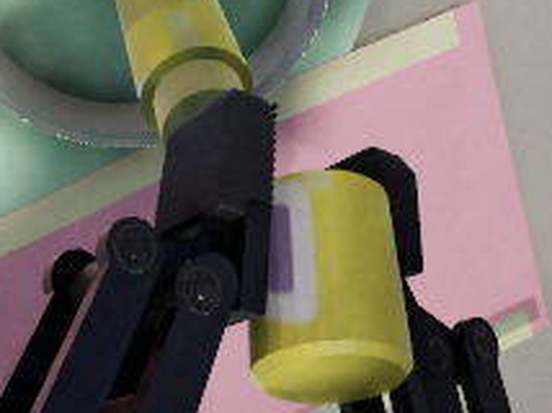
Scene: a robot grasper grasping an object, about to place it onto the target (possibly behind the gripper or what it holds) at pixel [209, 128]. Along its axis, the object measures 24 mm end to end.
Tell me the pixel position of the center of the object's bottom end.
(316, 206)
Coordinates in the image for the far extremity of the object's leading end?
(332, 237)
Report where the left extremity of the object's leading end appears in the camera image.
(246, 216)
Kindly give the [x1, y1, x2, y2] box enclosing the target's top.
[162, 88, 254, 166]
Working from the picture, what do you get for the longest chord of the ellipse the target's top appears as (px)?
97 px
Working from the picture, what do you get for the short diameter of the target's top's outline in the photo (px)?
75 px
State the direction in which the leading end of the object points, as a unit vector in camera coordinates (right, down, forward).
[-0.04, -0.73, 0.68]
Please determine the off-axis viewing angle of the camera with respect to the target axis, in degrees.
39°
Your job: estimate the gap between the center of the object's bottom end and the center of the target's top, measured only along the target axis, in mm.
26 mm
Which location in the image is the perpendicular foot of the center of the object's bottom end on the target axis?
(245, 235)
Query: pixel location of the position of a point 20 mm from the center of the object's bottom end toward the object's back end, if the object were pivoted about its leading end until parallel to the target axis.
(366, 315)
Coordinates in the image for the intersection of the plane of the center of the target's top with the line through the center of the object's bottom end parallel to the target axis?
(269, 105)
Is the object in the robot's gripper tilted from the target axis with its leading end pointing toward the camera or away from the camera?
toward
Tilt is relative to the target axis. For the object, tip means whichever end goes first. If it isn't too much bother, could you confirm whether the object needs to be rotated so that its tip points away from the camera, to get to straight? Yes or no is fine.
Yes
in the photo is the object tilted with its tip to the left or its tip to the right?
right
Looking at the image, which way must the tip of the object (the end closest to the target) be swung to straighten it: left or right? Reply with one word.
left
